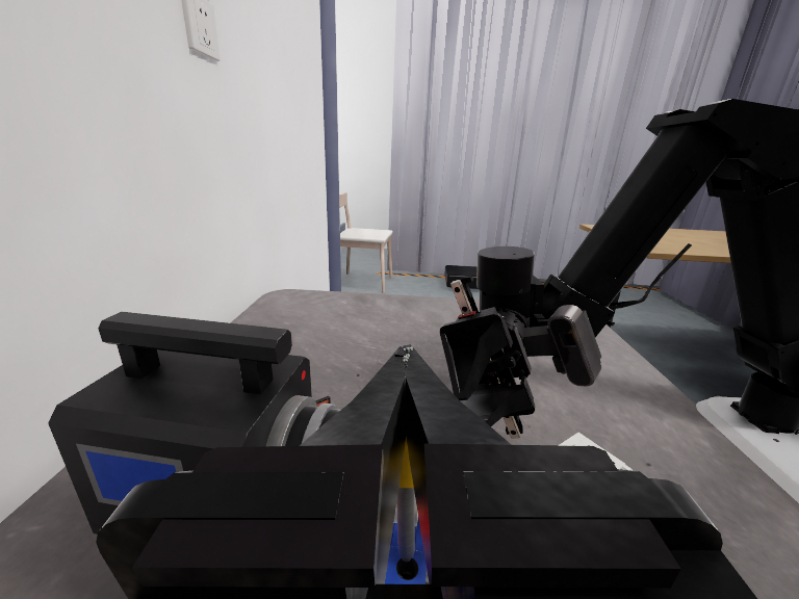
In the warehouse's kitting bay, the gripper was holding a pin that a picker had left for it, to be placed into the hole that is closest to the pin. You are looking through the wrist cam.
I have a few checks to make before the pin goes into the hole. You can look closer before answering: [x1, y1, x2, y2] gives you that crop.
[340, 489, 450, 599]
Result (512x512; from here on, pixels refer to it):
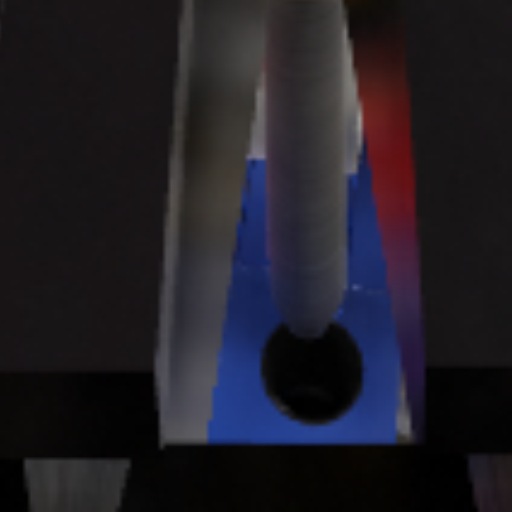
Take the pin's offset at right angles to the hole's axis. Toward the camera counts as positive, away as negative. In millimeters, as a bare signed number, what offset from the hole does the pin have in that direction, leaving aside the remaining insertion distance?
-3.6
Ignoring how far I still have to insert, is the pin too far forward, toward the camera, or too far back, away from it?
It's too far back.
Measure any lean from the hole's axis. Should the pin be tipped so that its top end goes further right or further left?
right
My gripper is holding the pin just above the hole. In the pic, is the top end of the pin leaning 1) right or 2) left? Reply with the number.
2
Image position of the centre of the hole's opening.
x=312, y=368
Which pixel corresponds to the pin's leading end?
x=307, y=316
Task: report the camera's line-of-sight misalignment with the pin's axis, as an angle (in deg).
30 degrees
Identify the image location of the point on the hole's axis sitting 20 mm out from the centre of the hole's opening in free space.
x=323, y=218
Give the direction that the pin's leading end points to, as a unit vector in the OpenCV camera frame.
[0.02, 0.91, 0.41]
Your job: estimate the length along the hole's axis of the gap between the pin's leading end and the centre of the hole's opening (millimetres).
1.2 mm
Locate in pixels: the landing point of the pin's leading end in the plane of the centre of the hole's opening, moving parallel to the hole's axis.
x=307, y=325
